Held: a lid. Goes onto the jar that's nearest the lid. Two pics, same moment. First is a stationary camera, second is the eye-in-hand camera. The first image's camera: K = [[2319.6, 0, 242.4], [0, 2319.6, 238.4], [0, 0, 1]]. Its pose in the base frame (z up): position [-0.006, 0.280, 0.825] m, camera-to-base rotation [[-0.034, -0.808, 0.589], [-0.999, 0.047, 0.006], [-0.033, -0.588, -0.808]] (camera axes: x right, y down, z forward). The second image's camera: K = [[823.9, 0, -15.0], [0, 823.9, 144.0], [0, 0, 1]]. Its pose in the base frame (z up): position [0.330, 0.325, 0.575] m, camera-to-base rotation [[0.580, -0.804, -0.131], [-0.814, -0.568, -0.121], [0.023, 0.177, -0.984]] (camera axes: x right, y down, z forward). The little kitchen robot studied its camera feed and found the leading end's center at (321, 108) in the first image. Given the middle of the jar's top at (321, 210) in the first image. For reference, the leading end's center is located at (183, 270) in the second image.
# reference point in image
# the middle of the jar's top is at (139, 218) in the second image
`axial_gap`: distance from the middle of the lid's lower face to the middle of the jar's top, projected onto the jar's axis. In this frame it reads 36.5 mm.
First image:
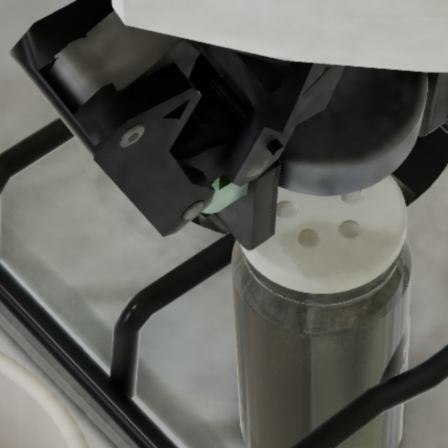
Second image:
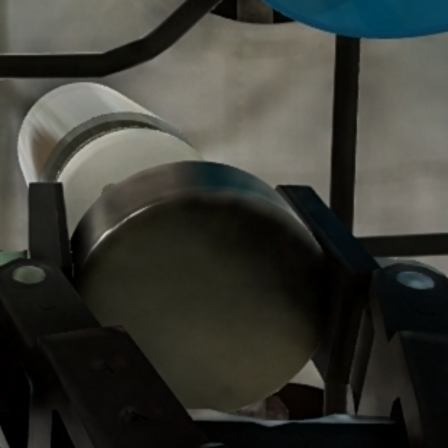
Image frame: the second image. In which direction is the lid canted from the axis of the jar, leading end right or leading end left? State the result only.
right
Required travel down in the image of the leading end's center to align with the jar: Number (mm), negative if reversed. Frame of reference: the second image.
0.1
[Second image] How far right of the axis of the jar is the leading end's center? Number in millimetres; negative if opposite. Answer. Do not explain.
0.4
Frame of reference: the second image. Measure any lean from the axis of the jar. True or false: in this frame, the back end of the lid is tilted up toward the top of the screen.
False
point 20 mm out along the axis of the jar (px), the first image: (321, 157)
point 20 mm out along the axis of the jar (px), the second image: (160, 244)
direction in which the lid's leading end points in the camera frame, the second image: [0.02, -0.35, 0.94]
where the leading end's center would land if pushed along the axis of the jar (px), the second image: (141, 217)
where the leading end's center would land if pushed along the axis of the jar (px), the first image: (322, 209)
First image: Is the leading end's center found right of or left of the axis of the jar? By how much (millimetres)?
right, 0.2 mm
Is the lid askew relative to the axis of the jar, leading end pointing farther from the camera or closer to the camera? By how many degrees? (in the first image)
farther, 9°
